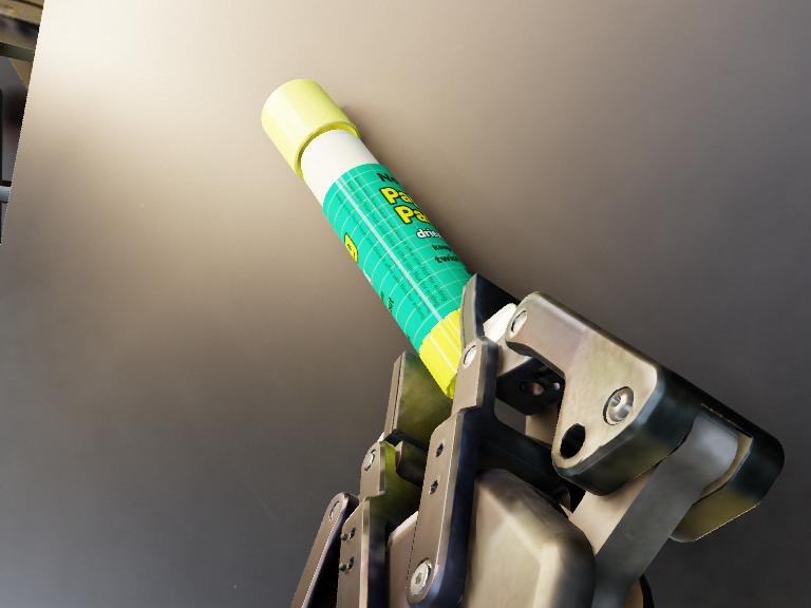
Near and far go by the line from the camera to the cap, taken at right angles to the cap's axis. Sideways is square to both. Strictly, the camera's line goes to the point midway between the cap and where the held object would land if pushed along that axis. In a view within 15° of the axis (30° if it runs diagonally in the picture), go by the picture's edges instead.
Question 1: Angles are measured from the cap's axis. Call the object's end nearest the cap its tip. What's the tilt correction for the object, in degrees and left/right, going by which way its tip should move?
2° left
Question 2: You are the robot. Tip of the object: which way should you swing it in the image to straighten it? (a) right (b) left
b
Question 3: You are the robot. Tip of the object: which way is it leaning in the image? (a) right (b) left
a
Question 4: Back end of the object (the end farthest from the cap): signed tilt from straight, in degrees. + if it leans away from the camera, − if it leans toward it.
-3°
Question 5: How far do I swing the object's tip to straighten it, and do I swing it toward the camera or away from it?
3°, toward the camera
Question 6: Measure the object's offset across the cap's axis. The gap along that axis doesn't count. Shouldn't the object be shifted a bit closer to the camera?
No
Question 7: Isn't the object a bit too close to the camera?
Yes
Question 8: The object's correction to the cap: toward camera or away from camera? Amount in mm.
Away from camera, 1.9 mm.
